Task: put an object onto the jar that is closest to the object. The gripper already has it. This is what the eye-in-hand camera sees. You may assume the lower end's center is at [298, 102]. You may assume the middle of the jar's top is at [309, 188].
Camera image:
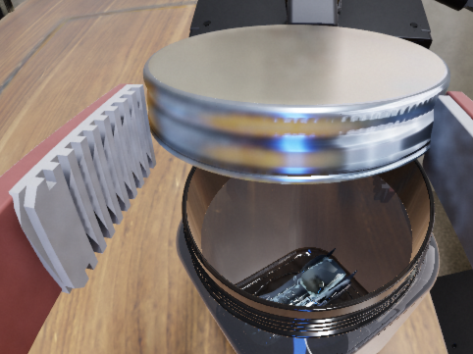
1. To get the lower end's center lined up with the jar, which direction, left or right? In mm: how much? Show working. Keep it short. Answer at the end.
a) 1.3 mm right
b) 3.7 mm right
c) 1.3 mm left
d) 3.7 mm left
Lower end at [298, 102], jar at [309, 188]
Gap along the axis ≈ 20.4 mm
Pushed straight on, it lands at [298, 153]
Its miss has a component of 12.0 px left
Scale that way ≈ 3.23 px/mm
Offset = 12.0 / 3.23 = 3.7 mm
Answer: b
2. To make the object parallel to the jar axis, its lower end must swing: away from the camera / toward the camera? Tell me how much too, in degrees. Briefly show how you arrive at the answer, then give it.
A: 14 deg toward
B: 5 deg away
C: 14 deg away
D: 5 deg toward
Lower end at [298, 102]
10 mm back along its center line: [298, 69]
If it were straight, that would be at [298, 73]
The difference has a component of 4.9 px away from the camera
At about 1.93 px/mm, that's 4.9 / 1.93 = 2.5 mm
Its tail end leans asin(2.5 / 10) = 14° that way, so its lower end points toward the camera
Answer: C
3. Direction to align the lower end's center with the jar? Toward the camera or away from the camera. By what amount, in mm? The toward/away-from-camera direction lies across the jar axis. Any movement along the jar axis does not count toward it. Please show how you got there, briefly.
Lower end at [298, 102], jar at [309, 188]
Gap along the axis ≈ 20.4 mm
Pushed straight on, it lands at [298, 153]
Its miss has a component of 34.9 px away from the camera
Scale that way ≈ 2.39 px/mm
Offset = 34.9 / 2.39 = 14.6 mm
Answer: Toward, 14.6 mm
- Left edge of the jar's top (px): [184, 182]
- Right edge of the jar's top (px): [432, 188]
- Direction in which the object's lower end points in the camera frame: [-0.01, 0.91, 0.41]
